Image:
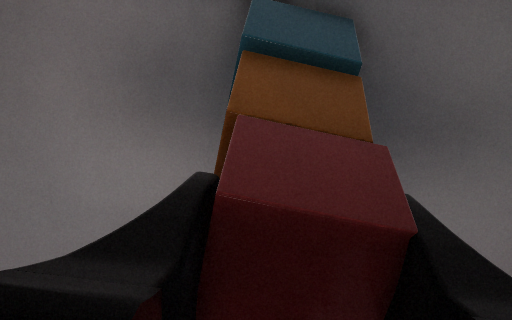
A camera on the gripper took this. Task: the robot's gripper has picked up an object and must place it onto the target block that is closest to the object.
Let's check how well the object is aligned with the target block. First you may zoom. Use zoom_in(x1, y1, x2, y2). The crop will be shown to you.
zoom_in(150, 10, 460, 320)
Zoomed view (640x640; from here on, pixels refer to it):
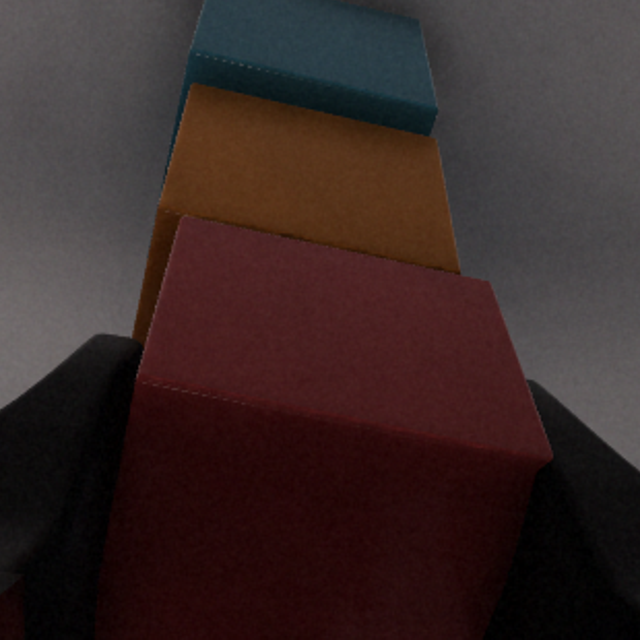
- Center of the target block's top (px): (275, 360)
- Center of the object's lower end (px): (299, 380)
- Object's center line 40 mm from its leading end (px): (297, 580)
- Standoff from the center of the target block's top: 4.8 mm
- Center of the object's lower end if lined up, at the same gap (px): (273, 381)
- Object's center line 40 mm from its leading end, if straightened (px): (291, 619)
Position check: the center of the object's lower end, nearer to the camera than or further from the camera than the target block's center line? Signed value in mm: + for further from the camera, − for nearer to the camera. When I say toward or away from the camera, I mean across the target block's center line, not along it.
-0.5
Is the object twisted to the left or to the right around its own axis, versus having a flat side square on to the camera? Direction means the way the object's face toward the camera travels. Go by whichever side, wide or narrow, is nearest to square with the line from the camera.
Right
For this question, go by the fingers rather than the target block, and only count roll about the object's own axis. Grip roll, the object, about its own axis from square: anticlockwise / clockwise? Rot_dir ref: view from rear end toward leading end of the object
Clockwise
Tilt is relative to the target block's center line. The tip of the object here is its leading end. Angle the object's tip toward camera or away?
toward
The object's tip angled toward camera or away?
away
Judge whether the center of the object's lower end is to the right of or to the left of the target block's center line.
Right
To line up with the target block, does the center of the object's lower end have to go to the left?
Yes
